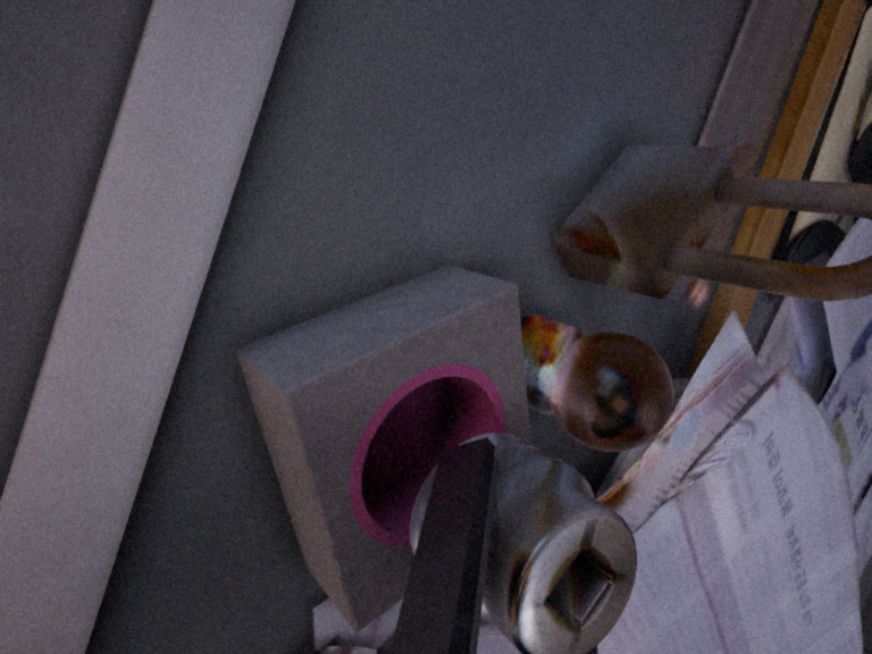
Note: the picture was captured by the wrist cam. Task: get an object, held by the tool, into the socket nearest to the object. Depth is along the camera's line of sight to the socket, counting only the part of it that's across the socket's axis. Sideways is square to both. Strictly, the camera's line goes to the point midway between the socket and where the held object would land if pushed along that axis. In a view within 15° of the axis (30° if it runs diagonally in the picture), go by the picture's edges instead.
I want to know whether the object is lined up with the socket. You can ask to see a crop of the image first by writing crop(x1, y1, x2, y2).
crop(270, 194, 730, 654)
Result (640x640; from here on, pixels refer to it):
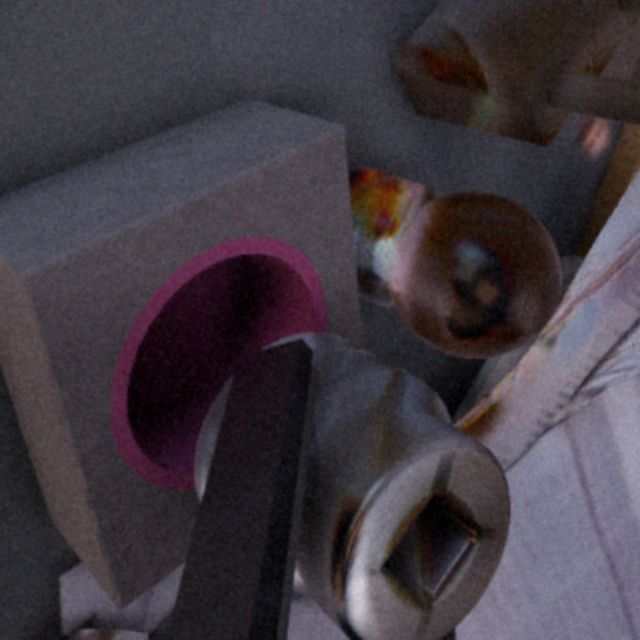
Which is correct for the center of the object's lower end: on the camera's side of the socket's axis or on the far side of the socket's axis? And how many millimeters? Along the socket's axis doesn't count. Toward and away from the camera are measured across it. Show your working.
Leading end at [292, 438], socket at [229, 365]
Gap along the axis ≈ 9.8 mm
Pushed straight in, it lands at [260, 413]
Its miss has a component of 52.6 px away from the camera
Scale that way ≈ 3.38 px/mm
Offset = 52.6 / 3.38 = 15.6 mm
So: 15.6 mm to the far side
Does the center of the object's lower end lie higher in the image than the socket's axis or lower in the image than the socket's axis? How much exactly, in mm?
4.0 mm lower
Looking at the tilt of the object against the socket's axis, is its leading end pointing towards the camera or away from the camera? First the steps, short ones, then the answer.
Leading end at [292, 438]
30 mm back along its center line: [397, 522]
If it were straight, that would be at [415, 530]
The difference has a component of 17.2 px towards the camera
At about 3.05 px/mm, that's 17.2 / 3.05 = 5.6 mm
Its back end leans asin(5.6 / 30) = 11° that way, so its leading end points away from the camera
So: Away
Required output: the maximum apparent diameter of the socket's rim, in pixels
239
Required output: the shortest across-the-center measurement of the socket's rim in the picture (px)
161
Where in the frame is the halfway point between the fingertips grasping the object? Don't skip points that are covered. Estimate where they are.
[350, 447]
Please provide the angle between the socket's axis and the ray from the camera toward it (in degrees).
48
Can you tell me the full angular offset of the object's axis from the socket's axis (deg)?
11
